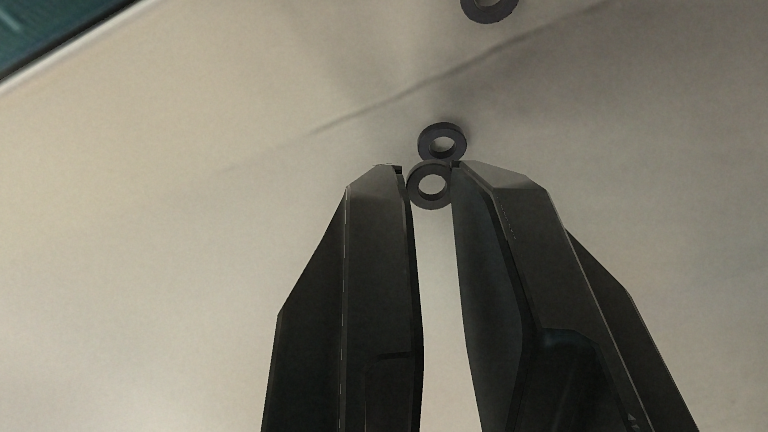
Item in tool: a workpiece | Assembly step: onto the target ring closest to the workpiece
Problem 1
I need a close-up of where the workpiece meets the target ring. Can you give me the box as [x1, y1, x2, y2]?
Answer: [350, 100, 500, 250]
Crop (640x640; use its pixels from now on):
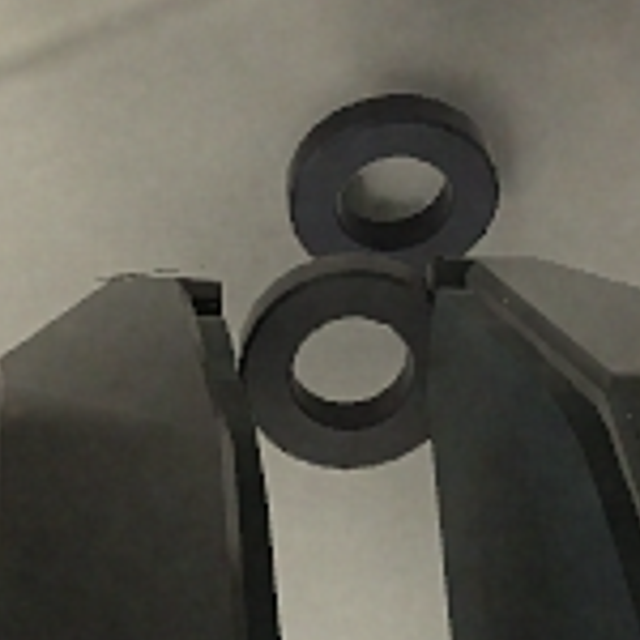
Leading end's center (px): [348, 350]
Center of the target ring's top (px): [394, 204]
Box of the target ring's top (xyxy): [288, 119, 500, 286]
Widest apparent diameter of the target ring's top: 213 px
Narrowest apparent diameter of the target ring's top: 164 px
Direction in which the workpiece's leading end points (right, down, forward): [-0.02, -0.51, 0.86]
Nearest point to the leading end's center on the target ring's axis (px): [417, 337]
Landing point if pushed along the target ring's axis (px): [328, 217]

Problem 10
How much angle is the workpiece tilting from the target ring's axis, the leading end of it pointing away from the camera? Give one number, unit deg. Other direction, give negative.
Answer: +14.1

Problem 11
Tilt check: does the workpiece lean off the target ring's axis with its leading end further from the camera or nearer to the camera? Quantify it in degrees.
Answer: Further, 14.1°

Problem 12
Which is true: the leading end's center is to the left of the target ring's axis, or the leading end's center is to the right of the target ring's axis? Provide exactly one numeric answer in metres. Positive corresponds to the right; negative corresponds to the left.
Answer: -0.0030
